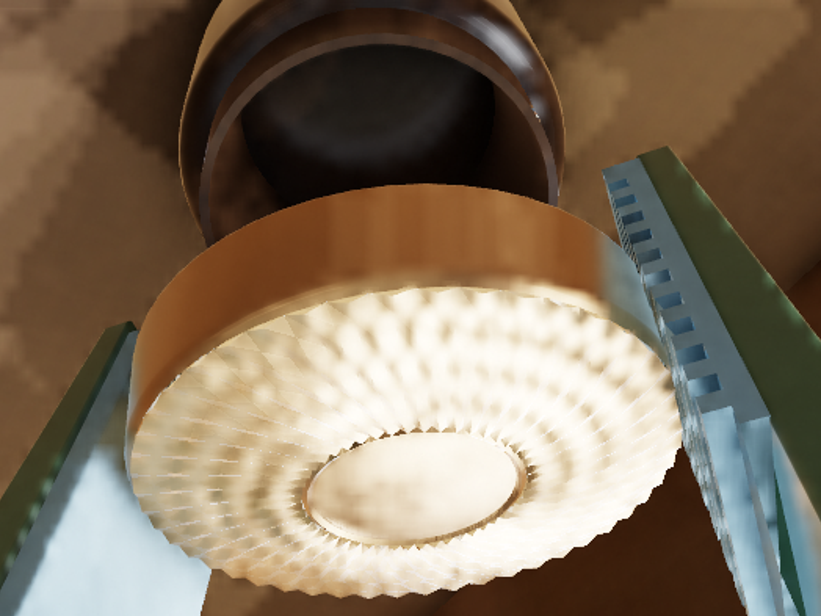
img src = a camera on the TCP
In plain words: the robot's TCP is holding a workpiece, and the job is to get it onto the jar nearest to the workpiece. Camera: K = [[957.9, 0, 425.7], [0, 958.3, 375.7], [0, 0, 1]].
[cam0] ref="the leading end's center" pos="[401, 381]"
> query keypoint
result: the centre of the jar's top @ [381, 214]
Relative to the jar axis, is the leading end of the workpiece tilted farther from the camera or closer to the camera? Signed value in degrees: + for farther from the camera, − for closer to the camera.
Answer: -15
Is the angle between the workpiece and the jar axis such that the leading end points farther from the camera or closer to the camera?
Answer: closer
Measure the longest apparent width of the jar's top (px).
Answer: 359
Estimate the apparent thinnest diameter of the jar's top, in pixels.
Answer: 322
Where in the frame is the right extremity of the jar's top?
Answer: [559, 192]
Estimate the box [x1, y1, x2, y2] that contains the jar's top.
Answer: [197, 34, 554, 358]
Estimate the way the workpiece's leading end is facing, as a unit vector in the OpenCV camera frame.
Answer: [-0.11, -0.79, 0.61]
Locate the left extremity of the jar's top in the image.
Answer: [201, 236]
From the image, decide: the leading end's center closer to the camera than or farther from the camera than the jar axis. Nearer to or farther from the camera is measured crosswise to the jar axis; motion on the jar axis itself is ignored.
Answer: farther
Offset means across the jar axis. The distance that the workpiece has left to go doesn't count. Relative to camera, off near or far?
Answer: Far
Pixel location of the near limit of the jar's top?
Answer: [358, 32]
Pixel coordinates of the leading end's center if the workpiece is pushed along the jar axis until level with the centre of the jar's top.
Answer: [383, 237]
